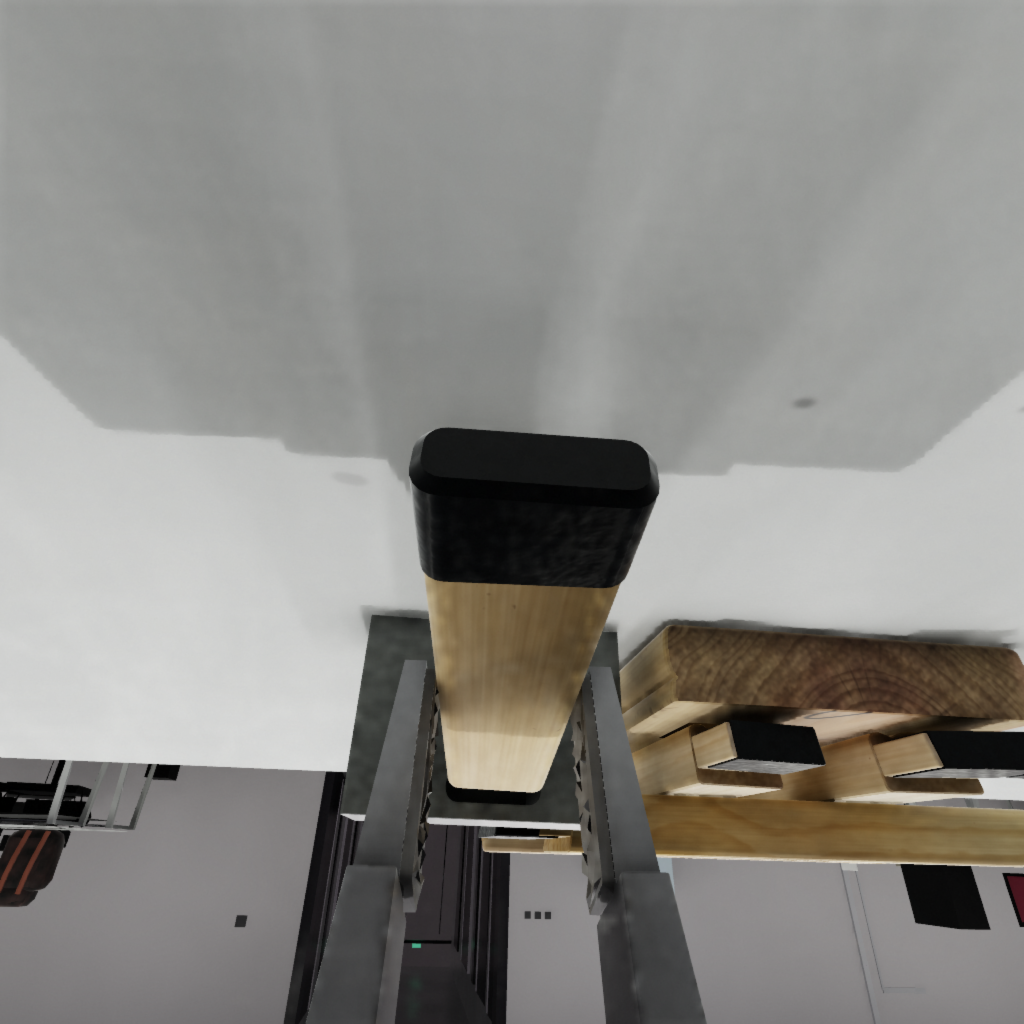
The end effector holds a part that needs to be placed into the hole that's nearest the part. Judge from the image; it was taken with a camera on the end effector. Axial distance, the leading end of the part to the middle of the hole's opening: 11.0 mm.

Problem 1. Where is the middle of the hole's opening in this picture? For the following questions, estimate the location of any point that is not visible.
[493, 783]

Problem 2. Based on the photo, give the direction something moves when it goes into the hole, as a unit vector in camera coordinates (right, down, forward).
[-0.12, 0.50, 0.86]

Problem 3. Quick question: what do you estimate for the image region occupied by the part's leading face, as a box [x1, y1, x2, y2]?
[448, 754, 543, 793]

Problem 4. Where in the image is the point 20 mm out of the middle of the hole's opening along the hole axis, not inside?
[500, 776]

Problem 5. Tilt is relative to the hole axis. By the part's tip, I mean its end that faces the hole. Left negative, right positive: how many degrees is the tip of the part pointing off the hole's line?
3.5°

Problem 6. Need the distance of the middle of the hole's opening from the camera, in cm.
20.4 cm

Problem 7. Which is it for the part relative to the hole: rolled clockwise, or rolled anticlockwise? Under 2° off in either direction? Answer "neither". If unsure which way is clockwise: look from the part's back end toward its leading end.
neither

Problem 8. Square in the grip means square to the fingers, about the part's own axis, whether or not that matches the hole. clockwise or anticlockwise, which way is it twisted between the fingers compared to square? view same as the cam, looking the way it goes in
clockwise

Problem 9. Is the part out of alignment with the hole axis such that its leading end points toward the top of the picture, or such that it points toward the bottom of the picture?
down

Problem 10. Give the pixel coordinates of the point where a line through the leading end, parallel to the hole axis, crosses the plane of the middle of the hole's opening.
[493, 777]

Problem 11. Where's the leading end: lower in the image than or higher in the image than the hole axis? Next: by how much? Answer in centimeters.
higher, 0.17 cm

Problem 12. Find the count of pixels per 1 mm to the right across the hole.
3.2

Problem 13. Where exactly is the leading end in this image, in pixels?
[496, 773]

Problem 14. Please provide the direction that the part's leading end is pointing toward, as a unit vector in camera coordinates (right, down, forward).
[-0.05, 0.61, 0.79]
